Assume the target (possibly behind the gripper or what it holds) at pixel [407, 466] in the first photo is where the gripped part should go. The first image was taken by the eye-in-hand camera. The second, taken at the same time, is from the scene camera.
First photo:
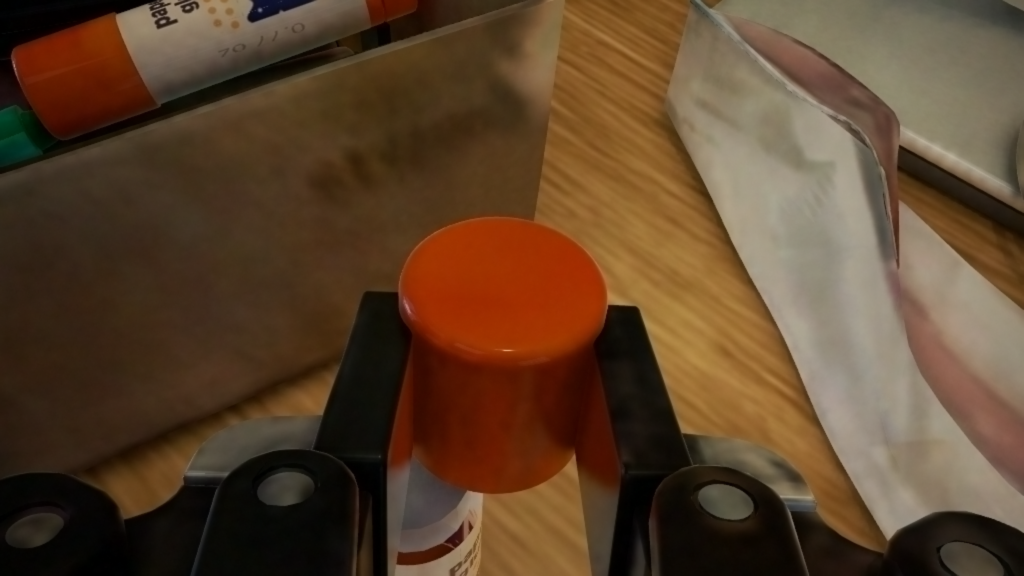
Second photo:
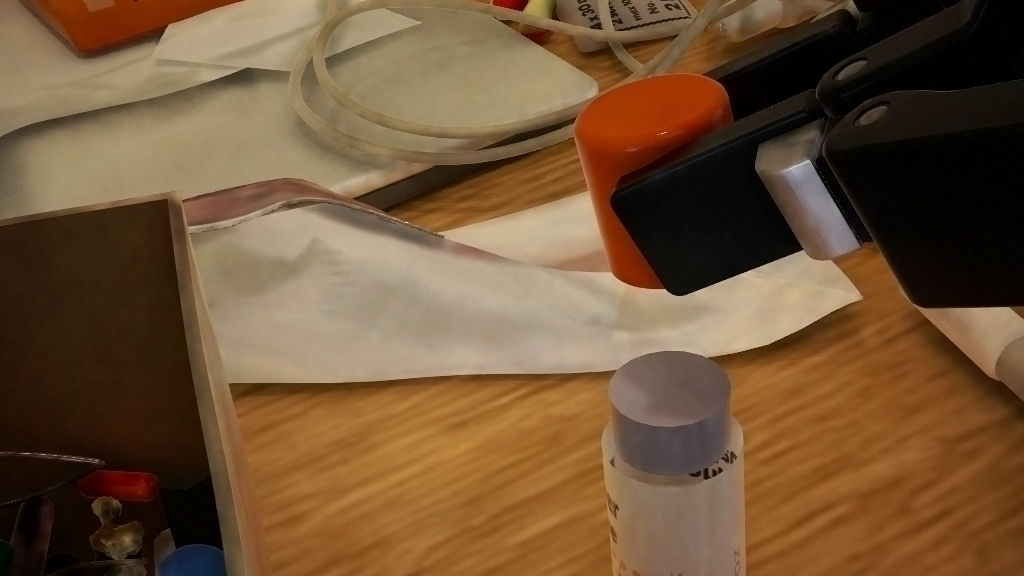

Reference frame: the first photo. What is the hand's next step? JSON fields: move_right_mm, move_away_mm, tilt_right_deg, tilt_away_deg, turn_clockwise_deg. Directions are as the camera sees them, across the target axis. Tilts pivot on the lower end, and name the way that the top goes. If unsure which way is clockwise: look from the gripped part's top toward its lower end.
{"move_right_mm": -13.3, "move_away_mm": 1.5, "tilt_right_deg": -2, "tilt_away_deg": -10, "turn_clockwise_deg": 0}
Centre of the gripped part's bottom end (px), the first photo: [492, 416]
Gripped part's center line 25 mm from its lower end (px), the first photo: [504, 295]
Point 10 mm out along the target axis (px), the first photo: [404, 440]
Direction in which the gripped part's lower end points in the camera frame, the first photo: [-0.08, 0.71, 0.70]
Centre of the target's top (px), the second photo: [669, 387]
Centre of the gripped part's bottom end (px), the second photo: [683, 249]
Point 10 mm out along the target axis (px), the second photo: [666, 341]
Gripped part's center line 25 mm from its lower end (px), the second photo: [652, 120]
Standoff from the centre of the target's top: 20.1 mm
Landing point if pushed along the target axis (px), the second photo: [687, 342]
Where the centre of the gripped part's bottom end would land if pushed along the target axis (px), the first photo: [488, 471]
